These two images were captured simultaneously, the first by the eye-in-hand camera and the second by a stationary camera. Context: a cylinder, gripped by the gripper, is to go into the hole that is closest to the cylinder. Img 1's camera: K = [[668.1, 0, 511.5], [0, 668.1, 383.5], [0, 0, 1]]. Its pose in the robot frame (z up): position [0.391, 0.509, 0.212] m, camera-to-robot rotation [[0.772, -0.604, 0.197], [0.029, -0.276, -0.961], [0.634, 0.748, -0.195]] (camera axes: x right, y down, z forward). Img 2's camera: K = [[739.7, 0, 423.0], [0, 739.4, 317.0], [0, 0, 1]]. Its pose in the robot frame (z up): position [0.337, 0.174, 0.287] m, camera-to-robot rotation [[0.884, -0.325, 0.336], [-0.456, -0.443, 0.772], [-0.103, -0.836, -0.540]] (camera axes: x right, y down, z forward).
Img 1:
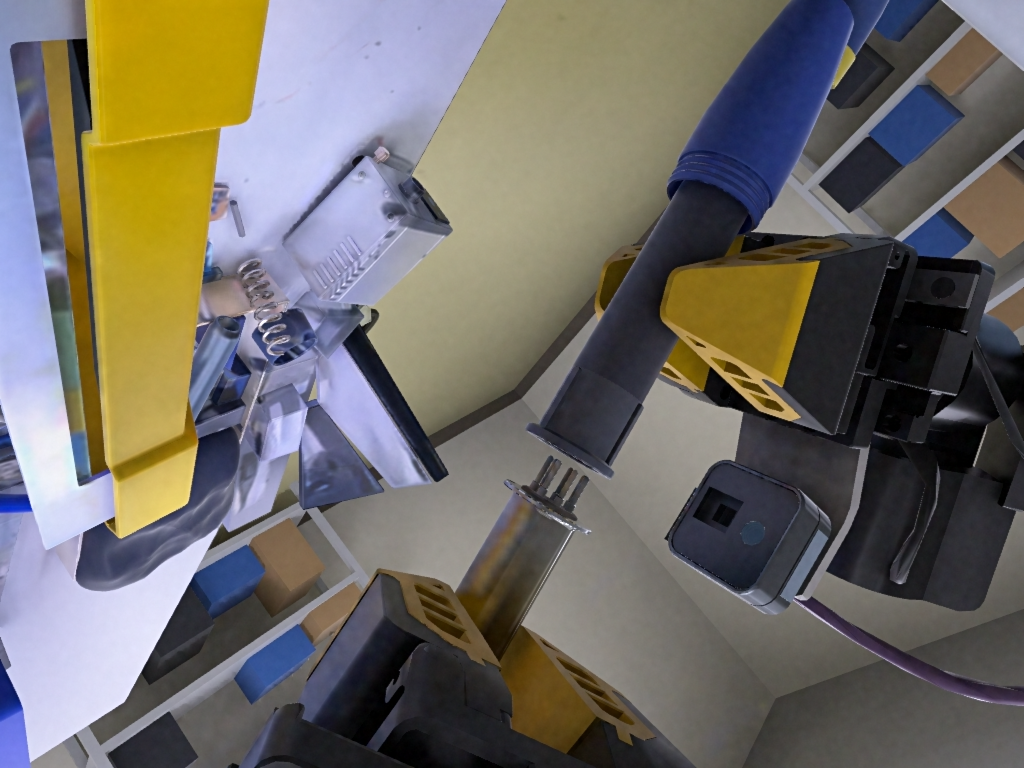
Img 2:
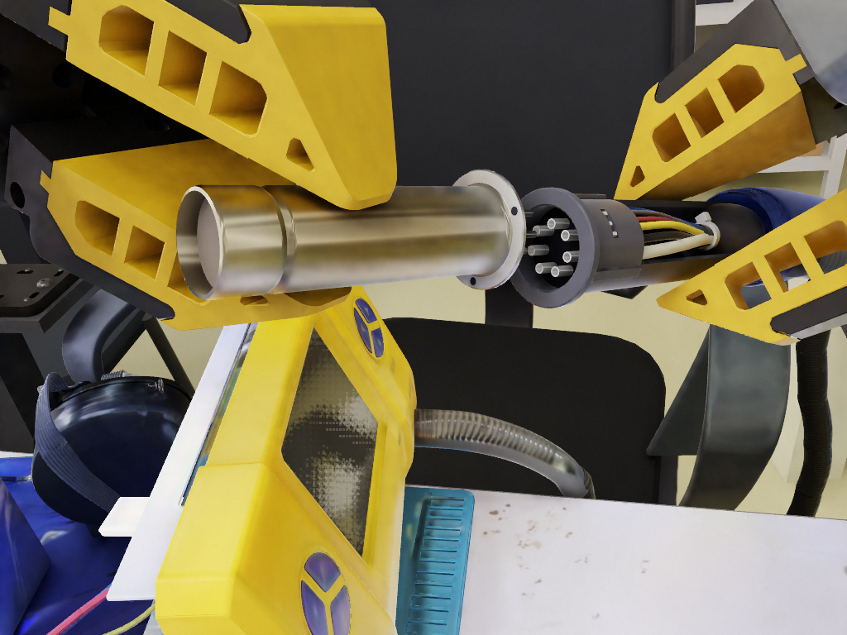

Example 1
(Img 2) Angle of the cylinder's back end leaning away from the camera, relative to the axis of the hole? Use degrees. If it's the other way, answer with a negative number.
-1

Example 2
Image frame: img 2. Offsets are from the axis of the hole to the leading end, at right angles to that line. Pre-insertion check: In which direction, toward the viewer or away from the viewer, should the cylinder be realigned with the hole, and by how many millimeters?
Toward the viewer, 6.2 mm

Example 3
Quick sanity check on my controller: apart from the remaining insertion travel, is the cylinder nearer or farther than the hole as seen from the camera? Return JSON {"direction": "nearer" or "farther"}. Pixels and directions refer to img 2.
{"direction": "farther"}
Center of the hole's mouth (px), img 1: (567, 454)
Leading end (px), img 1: (570, 466)
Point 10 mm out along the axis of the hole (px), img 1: (550, 483)
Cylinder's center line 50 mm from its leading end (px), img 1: (481, 618)
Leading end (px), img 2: (518, 228)
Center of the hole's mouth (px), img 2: (544, 248)
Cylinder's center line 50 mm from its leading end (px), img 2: (354, 236)
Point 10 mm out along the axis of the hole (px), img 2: (516, 250)
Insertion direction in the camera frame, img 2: [0.78, -0.10, 0.62]
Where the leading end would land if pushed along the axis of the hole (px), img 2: (525, 228)
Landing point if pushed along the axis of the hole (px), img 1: (575, 458)

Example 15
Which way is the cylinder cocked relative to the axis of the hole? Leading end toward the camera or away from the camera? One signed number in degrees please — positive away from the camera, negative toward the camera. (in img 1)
-1
